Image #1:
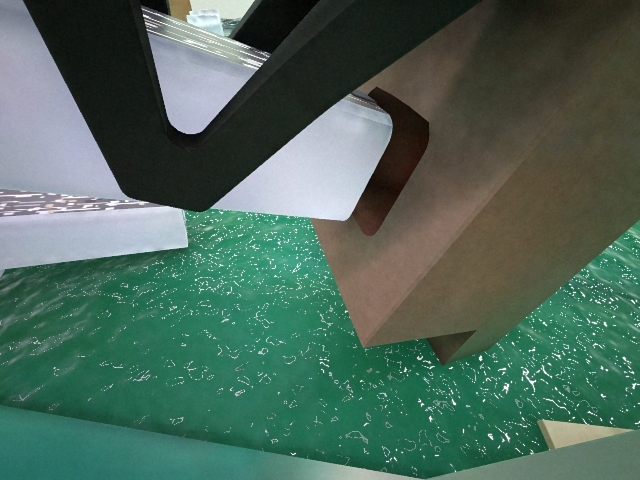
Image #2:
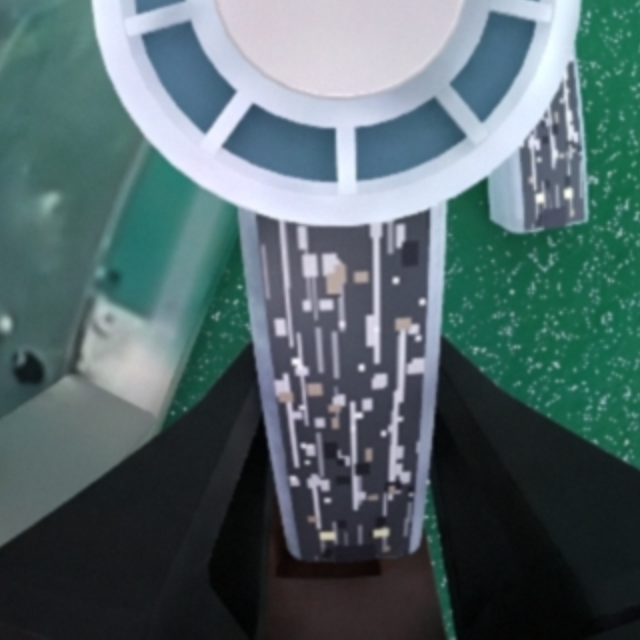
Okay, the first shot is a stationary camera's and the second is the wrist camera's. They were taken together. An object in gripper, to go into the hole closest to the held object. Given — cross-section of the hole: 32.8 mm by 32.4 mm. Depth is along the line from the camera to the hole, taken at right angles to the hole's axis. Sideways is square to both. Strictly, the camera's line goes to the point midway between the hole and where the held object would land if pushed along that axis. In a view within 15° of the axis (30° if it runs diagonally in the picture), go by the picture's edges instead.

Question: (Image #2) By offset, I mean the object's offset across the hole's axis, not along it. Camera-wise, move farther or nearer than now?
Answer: Nearer
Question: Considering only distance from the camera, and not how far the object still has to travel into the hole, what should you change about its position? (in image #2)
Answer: Move it closer to the camera
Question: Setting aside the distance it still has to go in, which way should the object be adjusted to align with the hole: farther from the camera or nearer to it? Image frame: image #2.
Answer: Nearer
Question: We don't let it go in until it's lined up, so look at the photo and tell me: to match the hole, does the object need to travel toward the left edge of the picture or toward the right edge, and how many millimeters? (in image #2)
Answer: Toward the left edge, 6.7 mm
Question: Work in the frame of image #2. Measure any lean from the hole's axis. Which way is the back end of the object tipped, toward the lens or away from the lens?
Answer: Toward the lens
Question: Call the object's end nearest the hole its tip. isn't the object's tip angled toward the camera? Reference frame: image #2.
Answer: no
